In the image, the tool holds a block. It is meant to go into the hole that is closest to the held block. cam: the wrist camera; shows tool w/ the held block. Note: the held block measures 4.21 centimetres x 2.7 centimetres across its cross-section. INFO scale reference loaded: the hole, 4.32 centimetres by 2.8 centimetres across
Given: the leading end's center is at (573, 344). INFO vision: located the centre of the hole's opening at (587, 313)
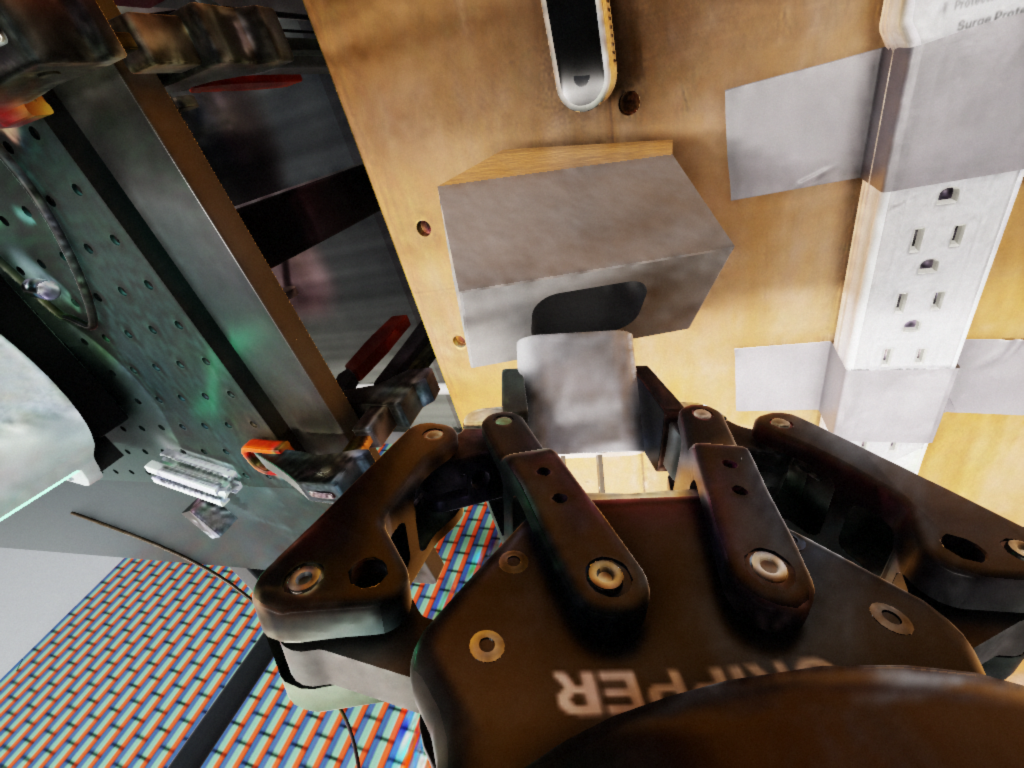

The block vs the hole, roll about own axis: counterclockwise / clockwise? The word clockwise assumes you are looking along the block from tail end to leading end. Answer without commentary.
counterclockwise
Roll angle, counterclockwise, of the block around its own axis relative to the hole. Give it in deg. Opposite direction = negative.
6.5
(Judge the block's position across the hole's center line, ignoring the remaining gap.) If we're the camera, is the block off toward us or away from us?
away from us
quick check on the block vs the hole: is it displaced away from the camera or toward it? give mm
away from the camera, 4.2 mm
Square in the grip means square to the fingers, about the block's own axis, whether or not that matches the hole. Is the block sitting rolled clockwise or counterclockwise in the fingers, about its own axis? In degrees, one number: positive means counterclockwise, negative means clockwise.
6.0
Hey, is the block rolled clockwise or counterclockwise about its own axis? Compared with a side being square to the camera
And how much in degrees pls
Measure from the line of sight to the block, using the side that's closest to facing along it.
4.5° clockwise
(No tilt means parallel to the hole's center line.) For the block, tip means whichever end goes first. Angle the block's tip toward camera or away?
away
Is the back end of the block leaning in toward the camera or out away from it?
away
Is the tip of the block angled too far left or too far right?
Too far right
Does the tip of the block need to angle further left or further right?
Further left
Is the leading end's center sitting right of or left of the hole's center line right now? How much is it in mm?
9.0 mm left
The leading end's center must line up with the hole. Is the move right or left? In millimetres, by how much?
9.0 mm right
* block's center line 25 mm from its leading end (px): (577, 409)
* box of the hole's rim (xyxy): [531, 281, 646, 341]
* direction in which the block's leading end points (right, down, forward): [-0.03, -0.97, 0.22]
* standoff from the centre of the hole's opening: 7.7 mm
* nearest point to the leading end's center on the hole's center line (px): (594, 329)
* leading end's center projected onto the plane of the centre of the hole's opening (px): (567, 328)
